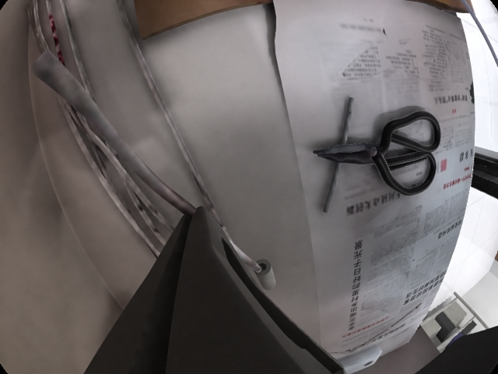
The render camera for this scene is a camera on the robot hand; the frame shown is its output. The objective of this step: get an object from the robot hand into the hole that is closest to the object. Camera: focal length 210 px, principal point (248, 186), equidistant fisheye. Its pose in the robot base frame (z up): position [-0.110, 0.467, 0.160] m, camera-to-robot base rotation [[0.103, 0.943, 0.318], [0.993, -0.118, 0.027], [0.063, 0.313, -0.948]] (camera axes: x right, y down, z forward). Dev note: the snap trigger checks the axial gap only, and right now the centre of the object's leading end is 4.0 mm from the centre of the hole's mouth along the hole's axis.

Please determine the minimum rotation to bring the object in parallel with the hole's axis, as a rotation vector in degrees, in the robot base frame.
[-4, -4, -9]
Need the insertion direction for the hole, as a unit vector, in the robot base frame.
[0.87, 0.13, -0.47]
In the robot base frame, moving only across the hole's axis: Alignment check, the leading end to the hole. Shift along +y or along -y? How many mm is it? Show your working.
Move right ≈ 3.2 mm, along [-0.22, 0.96, -0.15]
Move to the far side ≈ 2.1 mm, along [-0.43, -0.23, -0.87]
y: 3.2 × 0.96 + 2.1 × -0.23 = 2.6 mm
=> +y, 2.6 mm
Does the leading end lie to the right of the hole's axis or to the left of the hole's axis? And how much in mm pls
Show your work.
Leading end at (258, 269), hole at (262, 266)
Gap along the axis ≈ 4.0 mm
Pushed straight in, it lands at (258, 271)
Its miss has a component of 4.5 px left
Scale that way ≈ 1.4 px/mm
Offset = 4.5 / 1.4 = 3.2 mm
=> Left, 3.2 mm
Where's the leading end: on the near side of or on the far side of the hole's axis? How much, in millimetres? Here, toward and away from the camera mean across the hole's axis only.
Near side, 2.1 mm
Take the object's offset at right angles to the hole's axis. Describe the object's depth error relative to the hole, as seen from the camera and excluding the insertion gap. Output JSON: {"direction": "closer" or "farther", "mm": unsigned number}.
{"direction": "closer", "mm": 2.1}
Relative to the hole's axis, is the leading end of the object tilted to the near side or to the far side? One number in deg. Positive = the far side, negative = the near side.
+2
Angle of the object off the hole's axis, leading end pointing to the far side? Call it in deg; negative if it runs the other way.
+2
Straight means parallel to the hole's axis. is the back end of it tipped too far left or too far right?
left
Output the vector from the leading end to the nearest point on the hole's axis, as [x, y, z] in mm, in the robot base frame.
[-1.6, 2.6, -2.3]
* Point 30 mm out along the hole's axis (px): (255, 249)
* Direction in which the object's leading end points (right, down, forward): [0.35, 0.56, 0.75]
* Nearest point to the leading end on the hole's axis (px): (261, 265)
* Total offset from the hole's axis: 3.8 mm
